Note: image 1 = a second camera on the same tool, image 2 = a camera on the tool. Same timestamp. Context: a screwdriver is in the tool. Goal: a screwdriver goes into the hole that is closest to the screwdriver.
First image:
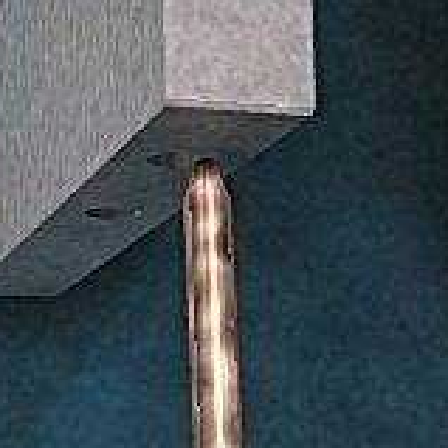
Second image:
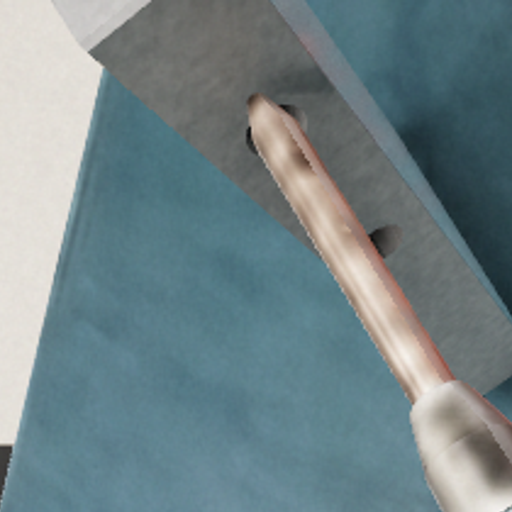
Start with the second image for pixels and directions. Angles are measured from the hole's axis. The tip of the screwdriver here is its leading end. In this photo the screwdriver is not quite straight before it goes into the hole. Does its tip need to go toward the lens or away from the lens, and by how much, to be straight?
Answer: Toward the lens, 5.4°
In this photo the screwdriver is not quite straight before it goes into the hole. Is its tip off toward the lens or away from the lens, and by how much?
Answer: Away from the lens, 5.4°
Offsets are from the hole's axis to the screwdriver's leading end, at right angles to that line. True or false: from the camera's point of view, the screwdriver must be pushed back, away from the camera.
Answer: True
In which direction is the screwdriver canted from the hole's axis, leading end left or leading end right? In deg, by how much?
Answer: right, 0.7°
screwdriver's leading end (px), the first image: (205, 161)
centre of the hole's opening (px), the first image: (177, 160)
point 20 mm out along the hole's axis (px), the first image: (179, 356)
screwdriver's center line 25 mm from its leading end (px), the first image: (217, 415)
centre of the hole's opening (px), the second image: (277, 131)
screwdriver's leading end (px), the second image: (257, 102)
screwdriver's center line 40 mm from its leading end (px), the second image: (473, 457)
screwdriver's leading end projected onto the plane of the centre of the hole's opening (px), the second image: (247, 87)
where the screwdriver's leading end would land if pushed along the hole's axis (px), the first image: (204, 145)
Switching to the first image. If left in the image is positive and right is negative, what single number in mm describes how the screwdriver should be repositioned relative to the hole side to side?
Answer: +2.8 mm
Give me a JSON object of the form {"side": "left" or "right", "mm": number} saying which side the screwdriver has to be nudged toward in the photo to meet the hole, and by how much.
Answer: {"side": "left", "mm": 2.8}
